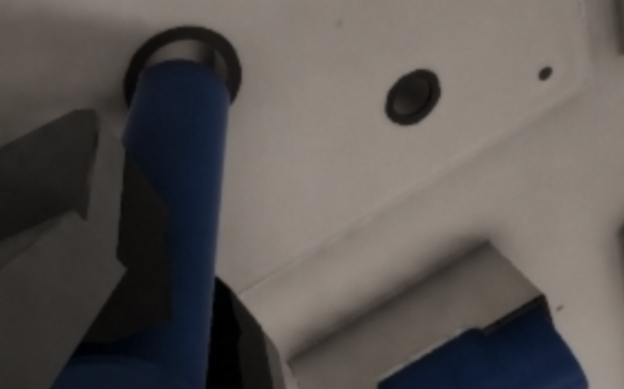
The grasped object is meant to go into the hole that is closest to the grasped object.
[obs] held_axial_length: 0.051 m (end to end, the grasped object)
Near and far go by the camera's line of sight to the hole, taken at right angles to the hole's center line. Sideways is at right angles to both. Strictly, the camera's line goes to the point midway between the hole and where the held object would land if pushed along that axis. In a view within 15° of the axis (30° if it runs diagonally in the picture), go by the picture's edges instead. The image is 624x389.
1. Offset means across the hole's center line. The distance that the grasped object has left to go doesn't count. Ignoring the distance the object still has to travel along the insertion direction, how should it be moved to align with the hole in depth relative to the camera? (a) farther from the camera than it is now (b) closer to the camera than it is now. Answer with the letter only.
a

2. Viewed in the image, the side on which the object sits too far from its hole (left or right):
Left

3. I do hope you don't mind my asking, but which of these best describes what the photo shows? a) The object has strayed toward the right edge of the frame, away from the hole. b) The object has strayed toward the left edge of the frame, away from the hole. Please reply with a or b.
b

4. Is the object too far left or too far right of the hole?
left

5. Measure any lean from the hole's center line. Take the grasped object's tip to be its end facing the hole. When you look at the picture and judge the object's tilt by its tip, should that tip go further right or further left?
The tip should go further left.

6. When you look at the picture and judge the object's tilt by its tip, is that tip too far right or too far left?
The tip is too far right.

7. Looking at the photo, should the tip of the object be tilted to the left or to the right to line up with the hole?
To the left.
